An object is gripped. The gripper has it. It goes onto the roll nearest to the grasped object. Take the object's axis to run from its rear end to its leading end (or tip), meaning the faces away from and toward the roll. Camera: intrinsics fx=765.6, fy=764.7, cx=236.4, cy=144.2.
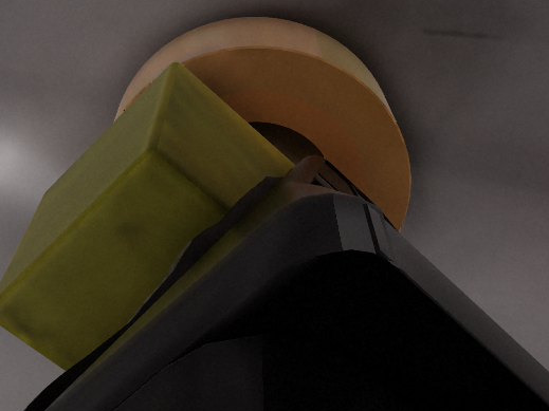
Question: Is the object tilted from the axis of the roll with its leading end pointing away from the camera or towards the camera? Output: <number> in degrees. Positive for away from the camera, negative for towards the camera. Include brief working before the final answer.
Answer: If it were straight, the object would be seen about 34° from end-on
It's seen about 33° from end-on
Its rear end leans 34 - 33 = 1° towards the camera, so its leading end points away from the camera
Answer: 1
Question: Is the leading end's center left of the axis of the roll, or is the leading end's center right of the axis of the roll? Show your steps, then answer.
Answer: Leading end at (251, 248), roll at (255, 194)
Gap along the axis ≈ 11.5 mm
Pushed straight on, it lands at (250, 209)
Its miss has a component of 5.2 px left
Scale that way ≈ 6.05 px/mm
Offset = 5.2 / 6.05 = 0.9 mm
Answer: Left
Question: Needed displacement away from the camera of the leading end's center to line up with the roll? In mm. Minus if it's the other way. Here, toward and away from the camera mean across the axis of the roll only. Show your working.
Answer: Leading end at (251, 248), roll at (255, 194)
Gap along the axis ≈ 11.5 mm
Pushed straight on, it lands at (250, 209)
Its miss has a component of 14.6 px away from the camera
Scale that way ≈ 5.24 px/mm
Offset = 14.6 / 5.24 = 2.8 mm
Answer: -2.8
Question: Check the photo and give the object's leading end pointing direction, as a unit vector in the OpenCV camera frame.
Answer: [0.01, -0.42, 0.91]
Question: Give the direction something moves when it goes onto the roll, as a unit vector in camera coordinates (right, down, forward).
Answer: [0.00, -0.44, 0.90]
